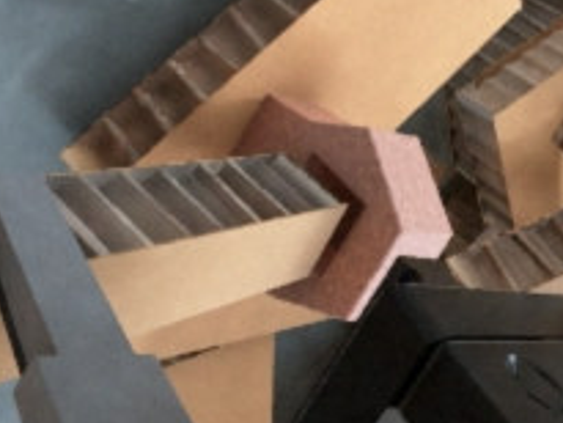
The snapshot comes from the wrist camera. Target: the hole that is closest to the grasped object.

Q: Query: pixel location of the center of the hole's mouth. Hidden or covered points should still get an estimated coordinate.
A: (316, 212)
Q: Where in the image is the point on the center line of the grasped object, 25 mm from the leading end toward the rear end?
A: (250, 222)
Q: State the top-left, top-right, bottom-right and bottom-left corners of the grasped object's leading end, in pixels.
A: (287, 152), (348, 204), (308, 276), (249, 220)
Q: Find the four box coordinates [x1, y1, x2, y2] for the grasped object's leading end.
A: [249, 152, 348, 276]
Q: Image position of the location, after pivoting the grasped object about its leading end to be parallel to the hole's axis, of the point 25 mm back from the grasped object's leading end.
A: (241, 208)
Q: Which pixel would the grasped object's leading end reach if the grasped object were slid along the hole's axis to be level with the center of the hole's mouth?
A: (307, 213)
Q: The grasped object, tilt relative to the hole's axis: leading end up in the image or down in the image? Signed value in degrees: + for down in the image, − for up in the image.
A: -8.0
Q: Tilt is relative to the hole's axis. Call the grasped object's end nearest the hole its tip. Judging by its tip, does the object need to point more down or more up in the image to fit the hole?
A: down
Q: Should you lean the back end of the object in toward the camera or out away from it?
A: away
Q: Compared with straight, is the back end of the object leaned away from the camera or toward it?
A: Toward the camera
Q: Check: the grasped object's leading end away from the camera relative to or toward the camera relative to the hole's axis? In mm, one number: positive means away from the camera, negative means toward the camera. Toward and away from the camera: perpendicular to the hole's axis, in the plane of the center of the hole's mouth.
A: 3.6
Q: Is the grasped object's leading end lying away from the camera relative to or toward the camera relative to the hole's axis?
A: Away
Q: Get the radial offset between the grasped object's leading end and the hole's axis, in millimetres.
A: 3.6
